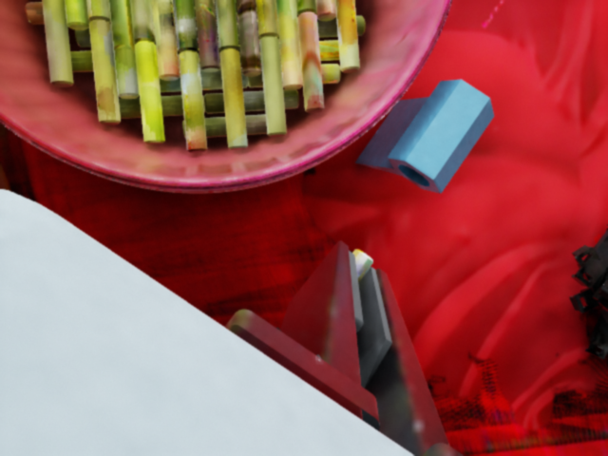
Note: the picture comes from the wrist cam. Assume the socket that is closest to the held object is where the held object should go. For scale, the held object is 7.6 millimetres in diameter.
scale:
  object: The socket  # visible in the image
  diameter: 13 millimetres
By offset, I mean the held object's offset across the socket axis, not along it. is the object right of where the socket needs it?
yes

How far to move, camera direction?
3 mm away from the camera.
